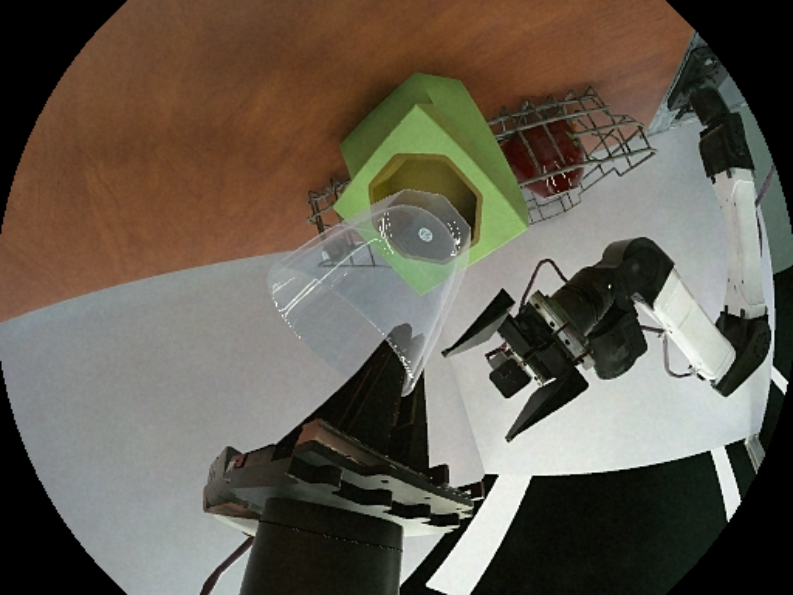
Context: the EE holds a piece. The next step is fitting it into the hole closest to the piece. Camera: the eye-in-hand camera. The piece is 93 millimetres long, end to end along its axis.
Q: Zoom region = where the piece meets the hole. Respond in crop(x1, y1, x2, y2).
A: crop(260, 70, 580, 390)
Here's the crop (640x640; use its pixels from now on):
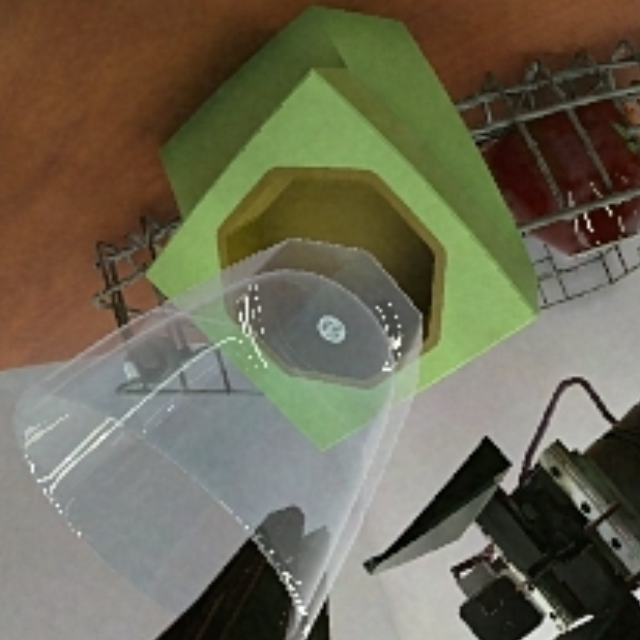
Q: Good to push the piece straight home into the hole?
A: No. Tilt the piece's tail end 8° to the right and 7° toward the top of the picture, pivoting on its leading end. Move the piece 7.7 mm to the left and 9.3 mm toward the top of the picture. Then push it straight in.
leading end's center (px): [334, 326]
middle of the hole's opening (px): [325, 283]
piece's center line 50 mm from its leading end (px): [248, 421]
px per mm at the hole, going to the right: 2.9
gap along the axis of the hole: 11.7 mm
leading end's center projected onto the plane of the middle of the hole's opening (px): [345, 312]
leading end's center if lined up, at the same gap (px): [312, 296]
